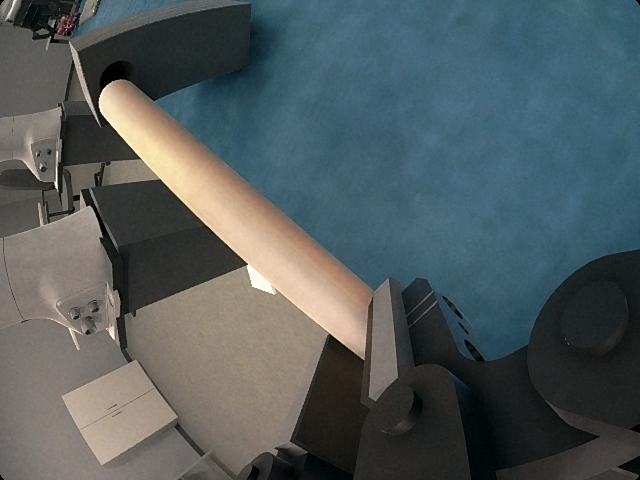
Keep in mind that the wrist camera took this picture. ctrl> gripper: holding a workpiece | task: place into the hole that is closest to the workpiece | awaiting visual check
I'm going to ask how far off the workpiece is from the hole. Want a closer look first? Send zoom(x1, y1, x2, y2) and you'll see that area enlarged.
zoom(60, 40, 200, 180)
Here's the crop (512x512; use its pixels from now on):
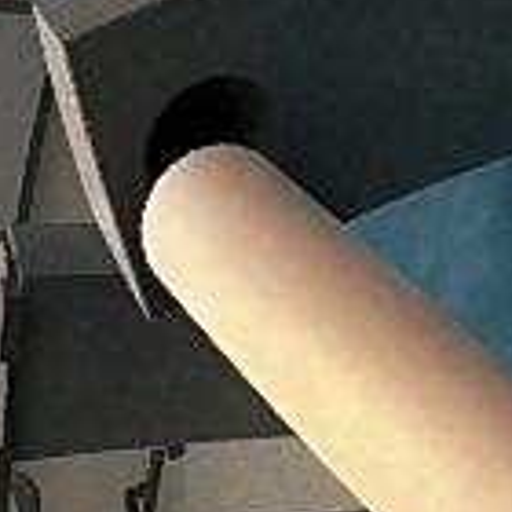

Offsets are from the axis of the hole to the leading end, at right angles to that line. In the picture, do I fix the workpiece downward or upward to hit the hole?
Fix it upward in the picture.

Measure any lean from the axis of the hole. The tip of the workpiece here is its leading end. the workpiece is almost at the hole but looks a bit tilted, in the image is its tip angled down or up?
its tip is angled up.

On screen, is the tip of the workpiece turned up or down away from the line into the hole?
up

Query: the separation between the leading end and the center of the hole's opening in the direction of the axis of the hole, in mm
5.9 mm

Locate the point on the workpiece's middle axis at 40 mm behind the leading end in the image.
(403, 413)

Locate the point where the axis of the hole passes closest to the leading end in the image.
(228, 162)

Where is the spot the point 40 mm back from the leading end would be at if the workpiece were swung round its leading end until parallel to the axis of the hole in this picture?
(321, 348)

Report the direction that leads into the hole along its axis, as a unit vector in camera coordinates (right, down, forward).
[-0.73, -0.62, 0.28]

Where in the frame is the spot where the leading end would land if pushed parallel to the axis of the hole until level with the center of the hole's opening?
(181, 184)

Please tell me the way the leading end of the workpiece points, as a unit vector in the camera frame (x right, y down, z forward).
[-0.75, -0.66, 0.01]

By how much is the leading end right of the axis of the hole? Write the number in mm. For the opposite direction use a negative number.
-4.7

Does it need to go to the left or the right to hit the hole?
right

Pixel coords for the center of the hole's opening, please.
(214, 150)
